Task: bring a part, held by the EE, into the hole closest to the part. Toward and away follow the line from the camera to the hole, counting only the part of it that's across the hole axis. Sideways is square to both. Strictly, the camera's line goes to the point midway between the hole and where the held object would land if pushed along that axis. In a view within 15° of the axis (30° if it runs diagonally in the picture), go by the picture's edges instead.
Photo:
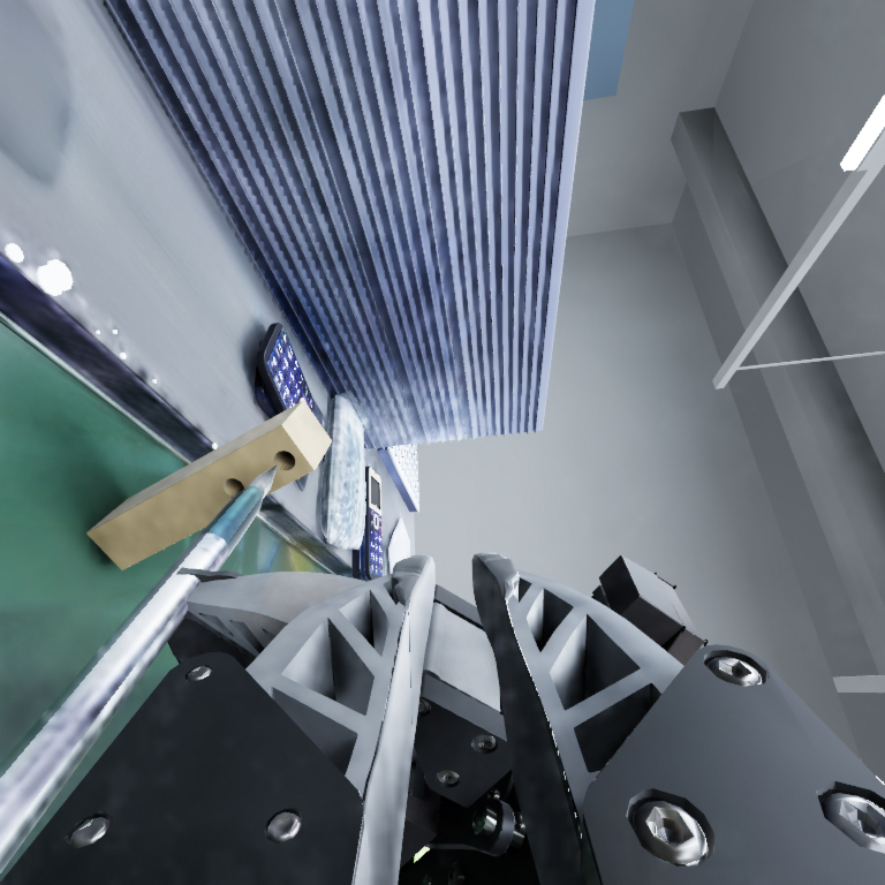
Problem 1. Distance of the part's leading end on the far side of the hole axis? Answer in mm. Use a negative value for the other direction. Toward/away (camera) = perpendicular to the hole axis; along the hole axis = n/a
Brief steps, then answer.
Leading end at (276, 466), hole at (284, 460)
Gap along the axis ≈ 2.0 mm
Pushed straight in, it lands at (277, 464)
Its miss has a component of 6.7 px farther from the camera
Scale that way ≈ 2.22 px/mm
Offset = 6.7 / 2.22 = 3.0 mm
Answer: 3.0

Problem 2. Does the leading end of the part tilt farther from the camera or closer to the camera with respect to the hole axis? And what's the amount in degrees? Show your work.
Leading end at (276, 466)
50 mm back along its center line: (217, 539)
If it were straight, that would be at (220, 539)
The difference has a component of 2.0 px farther from the camera
At about 2.71 px/mm, that's 2.0 / 2.71 = 0.7 mm
Its rear end leans asin(0.7 / 50) = 1° that way, so its leading end points closer to the camera
Answer: 1° closer

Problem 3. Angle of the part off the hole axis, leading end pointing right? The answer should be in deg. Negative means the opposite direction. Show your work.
Leading end at (276, 466)
50 mm back along its center line: (217, 539)
If it were straight, that would be at (220, 539)
The difference has a component of 2.1 px left
At about 3.45 px/mm, that's 2.1 / 3.45 = 0.6 mm
Its rear end leans asin(0.6 / 50) = 1° that way, so its leading end points right
Answer: 1

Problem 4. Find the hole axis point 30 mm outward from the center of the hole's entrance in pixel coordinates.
(256, 498)

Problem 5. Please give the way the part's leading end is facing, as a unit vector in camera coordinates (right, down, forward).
[0.05, -0.40, 0.92]

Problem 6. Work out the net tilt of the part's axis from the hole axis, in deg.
1
